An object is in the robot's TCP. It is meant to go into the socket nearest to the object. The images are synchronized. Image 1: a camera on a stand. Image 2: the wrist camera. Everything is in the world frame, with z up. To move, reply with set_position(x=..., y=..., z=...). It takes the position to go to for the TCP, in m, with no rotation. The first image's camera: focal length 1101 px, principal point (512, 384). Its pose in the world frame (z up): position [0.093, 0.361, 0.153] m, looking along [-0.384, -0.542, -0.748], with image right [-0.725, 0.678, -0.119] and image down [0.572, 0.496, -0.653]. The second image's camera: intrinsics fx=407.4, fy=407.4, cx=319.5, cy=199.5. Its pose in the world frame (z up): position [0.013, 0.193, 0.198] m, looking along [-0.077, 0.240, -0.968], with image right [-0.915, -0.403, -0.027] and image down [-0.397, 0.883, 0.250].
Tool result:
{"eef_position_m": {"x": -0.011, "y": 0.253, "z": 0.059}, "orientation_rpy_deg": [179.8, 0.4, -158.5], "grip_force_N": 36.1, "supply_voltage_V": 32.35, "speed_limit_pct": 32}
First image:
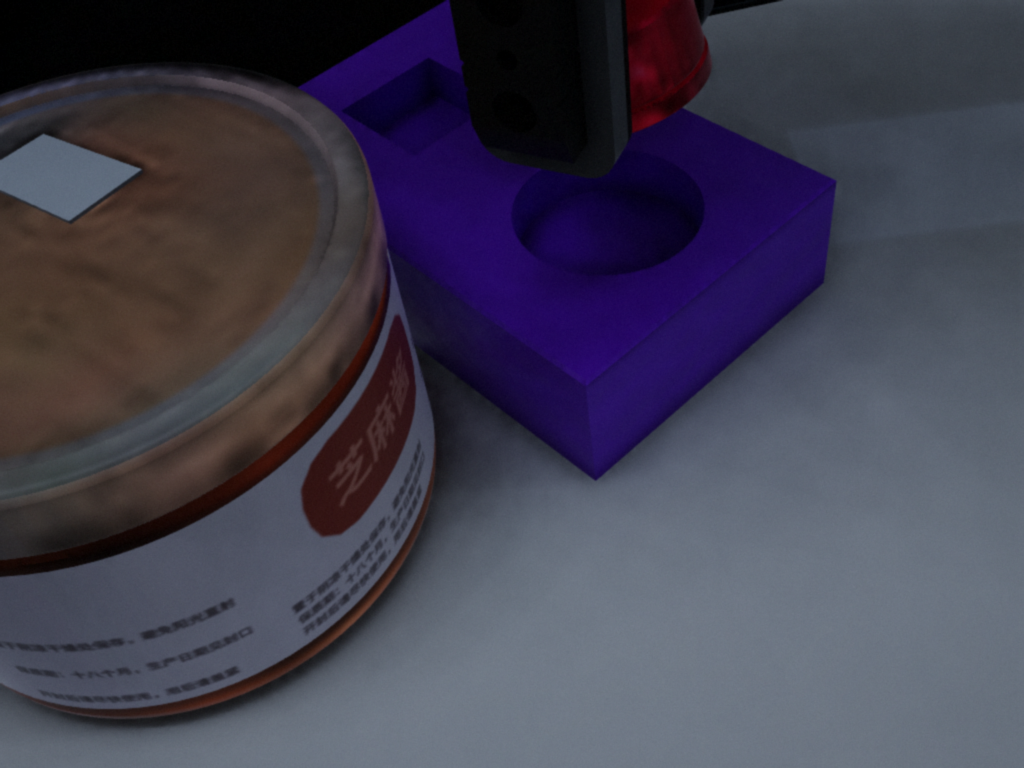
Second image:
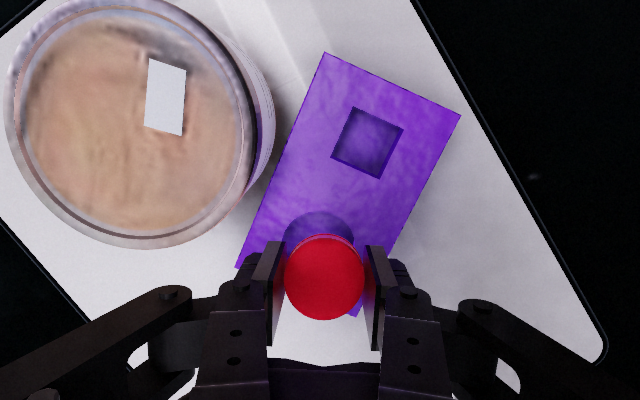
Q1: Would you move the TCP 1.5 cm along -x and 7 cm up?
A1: set_position(x=-0.026, y=0.253, z=0.129)

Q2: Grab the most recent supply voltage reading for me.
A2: 32.35 V

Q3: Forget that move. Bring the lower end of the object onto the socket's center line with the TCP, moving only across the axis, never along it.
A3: set_position(x=-0.007, y=0.253, z=0.059)
